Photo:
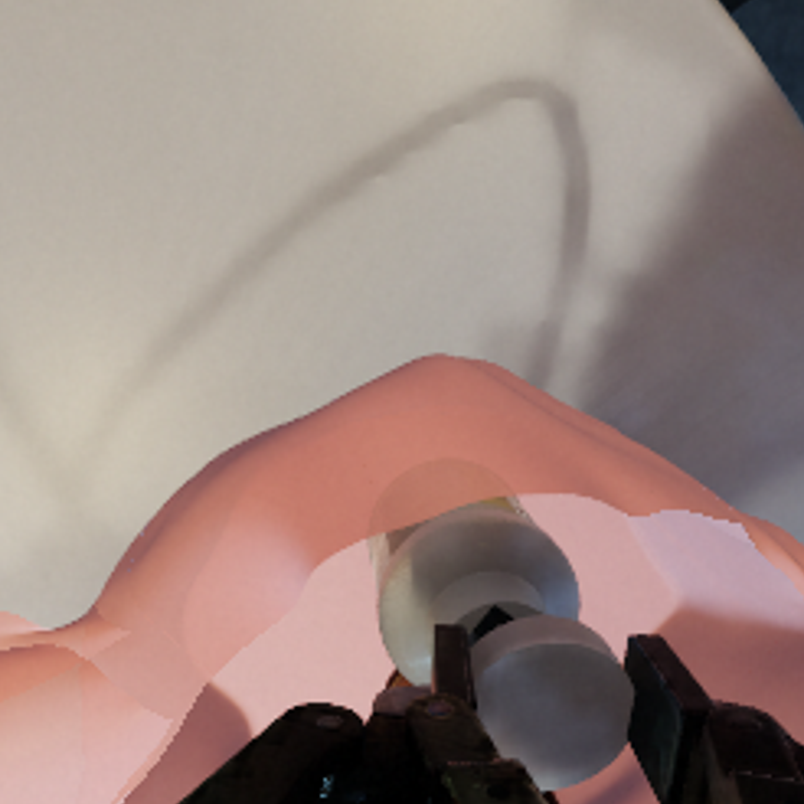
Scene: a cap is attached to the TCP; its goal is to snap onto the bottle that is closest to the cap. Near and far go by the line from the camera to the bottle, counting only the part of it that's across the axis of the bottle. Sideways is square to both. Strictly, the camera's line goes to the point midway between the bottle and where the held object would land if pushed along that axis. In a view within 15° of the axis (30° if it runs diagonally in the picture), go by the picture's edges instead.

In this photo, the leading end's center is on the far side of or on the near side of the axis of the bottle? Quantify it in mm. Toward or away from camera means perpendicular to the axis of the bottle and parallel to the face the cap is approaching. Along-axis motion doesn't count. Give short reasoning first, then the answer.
Leading end at (536,690), bottle at (499,659)
Gap along the axis ≈ 9.3 mm
Pushed straight on, it lands at (526,670)
Its miss has a component of 20.3 px to the far side
Scale that way ≈ 3.54 px/mm
Offset = 20.3 / 3.54 = 5.7 mm
So: Far side, 5.7 mm
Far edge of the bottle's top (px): (522,708)
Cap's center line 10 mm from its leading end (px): (545,715)
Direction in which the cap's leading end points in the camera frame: [-0.03, -0.42, 0.91]
